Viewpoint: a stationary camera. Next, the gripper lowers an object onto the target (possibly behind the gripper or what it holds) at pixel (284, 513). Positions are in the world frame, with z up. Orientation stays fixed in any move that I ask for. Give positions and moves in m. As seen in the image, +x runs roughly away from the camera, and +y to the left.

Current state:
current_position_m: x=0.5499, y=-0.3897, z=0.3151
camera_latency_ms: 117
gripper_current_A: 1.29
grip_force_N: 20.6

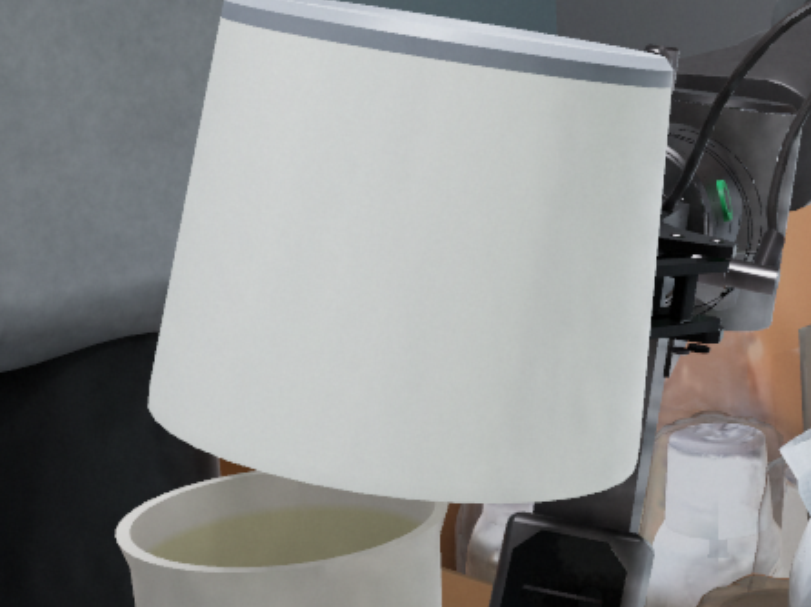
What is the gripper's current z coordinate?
0.3151

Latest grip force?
20.6 N
